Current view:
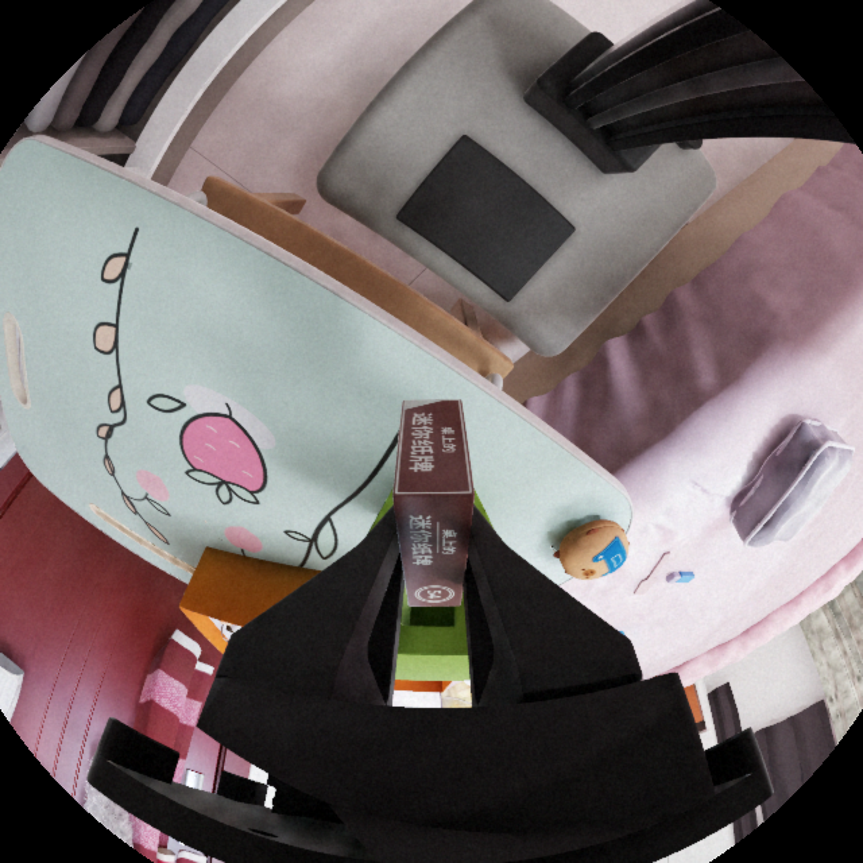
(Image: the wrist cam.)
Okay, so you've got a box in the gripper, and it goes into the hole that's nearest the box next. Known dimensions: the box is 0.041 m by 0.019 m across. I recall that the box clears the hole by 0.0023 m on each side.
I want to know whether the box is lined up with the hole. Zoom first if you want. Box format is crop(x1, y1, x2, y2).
crop(250, 390, 580, 720)
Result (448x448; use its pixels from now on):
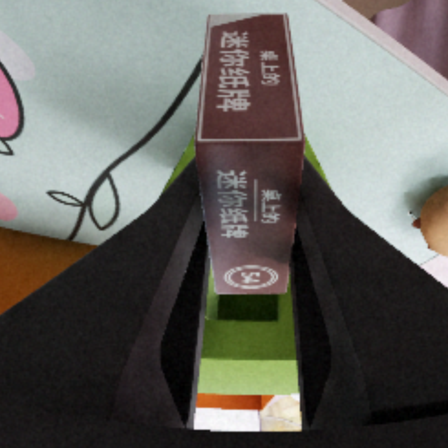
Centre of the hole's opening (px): (244, 260)
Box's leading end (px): (250, 231)
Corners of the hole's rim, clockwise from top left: (214, 207), (278, 207), (280, 321), (205, 319)
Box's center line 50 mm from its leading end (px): (249, 108)
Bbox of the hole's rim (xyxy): [205, 207, 280, 321]
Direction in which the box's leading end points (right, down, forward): [0.01, 0.79, 0.61]
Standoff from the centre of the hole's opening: 26 mm
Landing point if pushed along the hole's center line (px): (252, 272)
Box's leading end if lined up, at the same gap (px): (242, 218)
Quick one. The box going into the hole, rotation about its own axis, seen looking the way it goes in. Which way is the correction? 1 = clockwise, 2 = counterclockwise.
1
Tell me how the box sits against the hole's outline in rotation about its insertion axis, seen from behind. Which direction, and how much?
Counterclockwise, 2 degrees
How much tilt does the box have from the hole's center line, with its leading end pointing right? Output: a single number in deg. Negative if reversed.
-1
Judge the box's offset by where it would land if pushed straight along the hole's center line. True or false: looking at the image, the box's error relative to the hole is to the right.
True
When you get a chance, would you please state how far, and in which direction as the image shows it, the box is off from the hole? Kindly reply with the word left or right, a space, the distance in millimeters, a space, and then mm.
right 2 mm
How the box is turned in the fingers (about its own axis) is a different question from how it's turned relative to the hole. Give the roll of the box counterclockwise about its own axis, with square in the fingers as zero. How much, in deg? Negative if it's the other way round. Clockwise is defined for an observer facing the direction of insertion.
1
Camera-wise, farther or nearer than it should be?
Nearer
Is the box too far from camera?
No
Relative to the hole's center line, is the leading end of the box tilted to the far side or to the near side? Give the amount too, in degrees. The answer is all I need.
Far side, 1 degree
